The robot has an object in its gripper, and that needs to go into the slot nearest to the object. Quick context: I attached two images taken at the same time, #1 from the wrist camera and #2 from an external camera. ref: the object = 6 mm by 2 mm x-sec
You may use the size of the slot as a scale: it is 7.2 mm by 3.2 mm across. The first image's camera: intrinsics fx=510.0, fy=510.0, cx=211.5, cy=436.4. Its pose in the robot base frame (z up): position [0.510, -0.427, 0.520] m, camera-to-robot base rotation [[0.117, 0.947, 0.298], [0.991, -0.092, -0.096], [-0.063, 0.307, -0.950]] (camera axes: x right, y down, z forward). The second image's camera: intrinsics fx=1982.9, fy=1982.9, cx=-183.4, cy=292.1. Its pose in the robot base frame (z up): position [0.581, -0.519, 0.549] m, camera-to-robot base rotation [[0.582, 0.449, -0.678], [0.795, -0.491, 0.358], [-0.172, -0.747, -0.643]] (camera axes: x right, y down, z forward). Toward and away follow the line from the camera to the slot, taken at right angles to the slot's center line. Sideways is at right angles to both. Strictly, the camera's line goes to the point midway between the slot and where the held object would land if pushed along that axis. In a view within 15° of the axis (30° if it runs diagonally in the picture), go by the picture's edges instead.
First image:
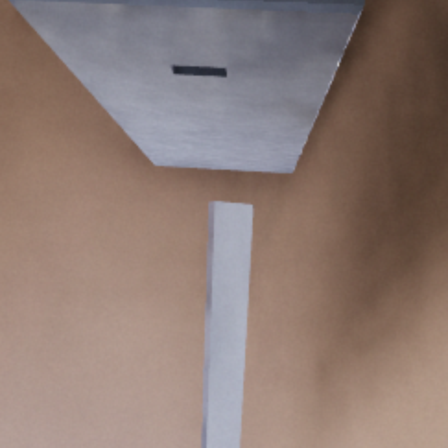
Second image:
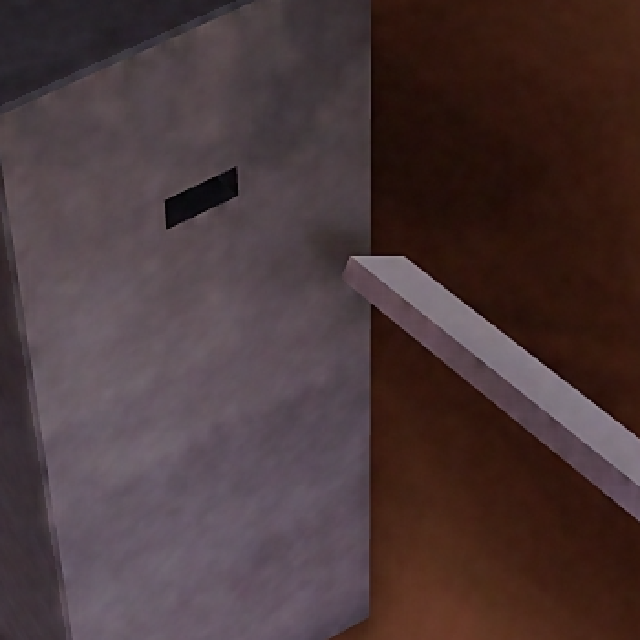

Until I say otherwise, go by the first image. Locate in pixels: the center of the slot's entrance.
(199, 71)

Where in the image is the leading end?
(231, 203)

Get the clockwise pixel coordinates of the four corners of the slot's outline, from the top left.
(170, 65), (225, 67), (227, 76), (173, 74)

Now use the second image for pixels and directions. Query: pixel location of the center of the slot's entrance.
(201, 198)

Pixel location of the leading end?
(372, 266)

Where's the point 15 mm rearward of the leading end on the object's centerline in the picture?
(506, 373)

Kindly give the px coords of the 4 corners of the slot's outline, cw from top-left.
(164, 200), (236, 166), (238, 195), (166, 229)

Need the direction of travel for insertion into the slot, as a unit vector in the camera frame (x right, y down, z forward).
[-0.43, -0.53, 0.73]

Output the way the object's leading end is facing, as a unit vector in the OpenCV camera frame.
[-0.46, -0.53, 0.71]

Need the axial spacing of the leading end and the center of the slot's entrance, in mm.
15.6

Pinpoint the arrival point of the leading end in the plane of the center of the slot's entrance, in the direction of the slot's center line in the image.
(255, 170)

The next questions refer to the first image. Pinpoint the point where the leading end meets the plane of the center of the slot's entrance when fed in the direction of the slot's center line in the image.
(240, 72)

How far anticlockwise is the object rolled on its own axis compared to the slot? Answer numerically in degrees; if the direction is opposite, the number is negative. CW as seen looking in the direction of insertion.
-29

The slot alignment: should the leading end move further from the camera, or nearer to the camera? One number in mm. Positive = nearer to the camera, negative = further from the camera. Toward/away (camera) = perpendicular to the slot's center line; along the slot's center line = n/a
-0.6

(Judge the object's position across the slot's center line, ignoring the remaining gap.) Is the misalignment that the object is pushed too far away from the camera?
No

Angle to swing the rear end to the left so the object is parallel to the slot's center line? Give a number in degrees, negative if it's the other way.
2

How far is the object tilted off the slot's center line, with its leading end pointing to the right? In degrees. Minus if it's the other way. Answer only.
-2
